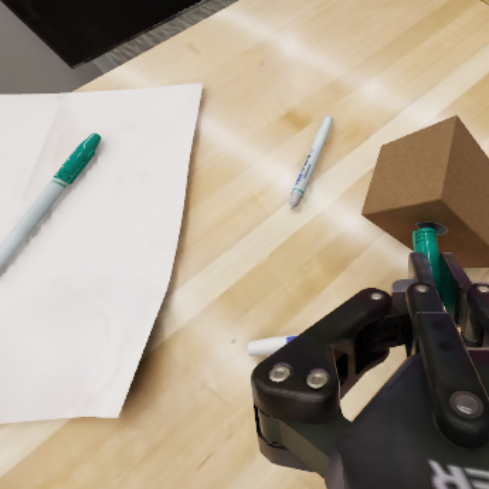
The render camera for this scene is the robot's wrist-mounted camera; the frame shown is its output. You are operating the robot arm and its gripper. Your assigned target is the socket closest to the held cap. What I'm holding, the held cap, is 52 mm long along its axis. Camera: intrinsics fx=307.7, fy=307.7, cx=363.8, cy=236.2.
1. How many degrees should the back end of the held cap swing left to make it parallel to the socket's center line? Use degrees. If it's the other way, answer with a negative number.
+15.9
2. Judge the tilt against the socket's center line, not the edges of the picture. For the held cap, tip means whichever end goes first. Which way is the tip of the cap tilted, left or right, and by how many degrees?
Left, 15.9 degrees
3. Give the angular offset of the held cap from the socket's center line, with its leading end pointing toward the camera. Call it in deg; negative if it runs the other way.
-1.5
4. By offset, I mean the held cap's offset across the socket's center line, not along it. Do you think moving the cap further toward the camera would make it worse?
Yes
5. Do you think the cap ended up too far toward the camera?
Yes
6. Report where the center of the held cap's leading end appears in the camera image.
(424, 231)
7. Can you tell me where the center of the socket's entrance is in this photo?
(431, 228)
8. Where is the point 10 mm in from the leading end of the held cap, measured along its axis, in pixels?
(425, 247)
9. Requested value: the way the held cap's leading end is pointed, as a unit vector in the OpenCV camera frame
[-0.02, -0.91, 0.42]
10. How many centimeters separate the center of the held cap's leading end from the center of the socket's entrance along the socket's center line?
0.46 cm
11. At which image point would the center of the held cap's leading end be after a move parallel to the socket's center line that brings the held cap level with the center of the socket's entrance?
(425, 224)
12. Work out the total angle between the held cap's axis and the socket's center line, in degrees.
16.0
